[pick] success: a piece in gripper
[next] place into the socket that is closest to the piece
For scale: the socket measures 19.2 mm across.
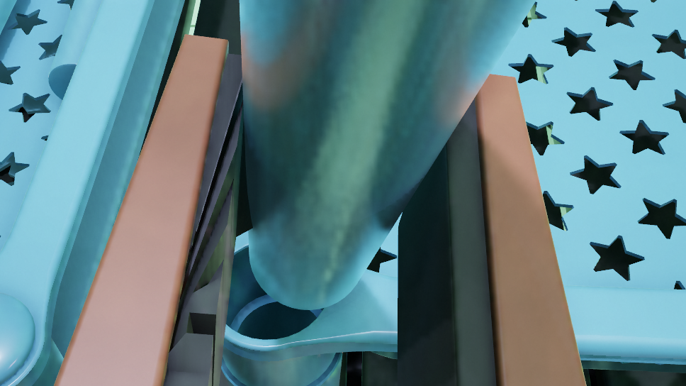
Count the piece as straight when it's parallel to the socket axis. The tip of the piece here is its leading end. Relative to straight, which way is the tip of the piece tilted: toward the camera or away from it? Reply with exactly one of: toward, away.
away
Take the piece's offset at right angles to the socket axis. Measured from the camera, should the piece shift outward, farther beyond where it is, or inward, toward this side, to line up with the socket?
Outward
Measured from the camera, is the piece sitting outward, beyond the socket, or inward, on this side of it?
Inward
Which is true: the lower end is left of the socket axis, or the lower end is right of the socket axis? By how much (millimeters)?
right, 6 mm
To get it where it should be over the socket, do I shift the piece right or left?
left
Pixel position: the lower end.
(307, 255)
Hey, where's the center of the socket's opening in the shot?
(270, 287)
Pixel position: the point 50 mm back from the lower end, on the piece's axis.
(345, 112)
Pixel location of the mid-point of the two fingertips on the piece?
(335, 149)
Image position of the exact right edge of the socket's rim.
(328, 278)
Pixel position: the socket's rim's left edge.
(212, 295)
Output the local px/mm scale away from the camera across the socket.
5.1
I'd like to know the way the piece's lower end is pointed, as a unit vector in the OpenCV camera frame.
[-0.12, 0.33, 0.94]
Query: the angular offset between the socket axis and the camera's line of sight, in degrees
33°
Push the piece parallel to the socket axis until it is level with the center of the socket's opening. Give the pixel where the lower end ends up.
(311, 299)
